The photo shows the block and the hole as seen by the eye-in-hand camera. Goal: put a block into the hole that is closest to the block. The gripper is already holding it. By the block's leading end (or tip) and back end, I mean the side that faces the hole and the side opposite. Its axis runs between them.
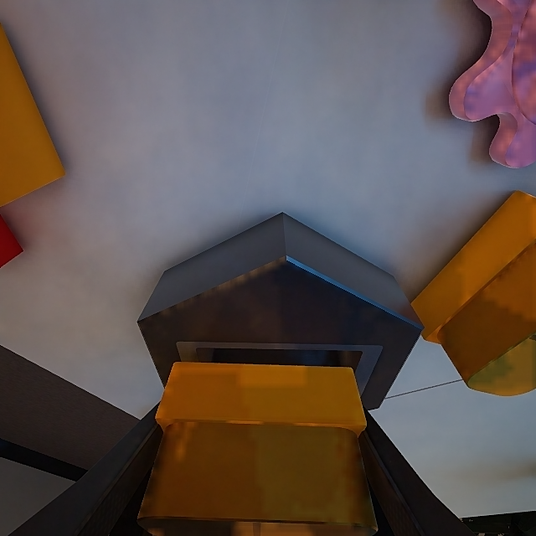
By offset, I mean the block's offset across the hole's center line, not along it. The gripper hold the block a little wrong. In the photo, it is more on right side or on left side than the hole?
Left side

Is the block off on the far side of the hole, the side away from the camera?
No

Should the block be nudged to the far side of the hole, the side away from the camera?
Yes

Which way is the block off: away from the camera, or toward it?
toward
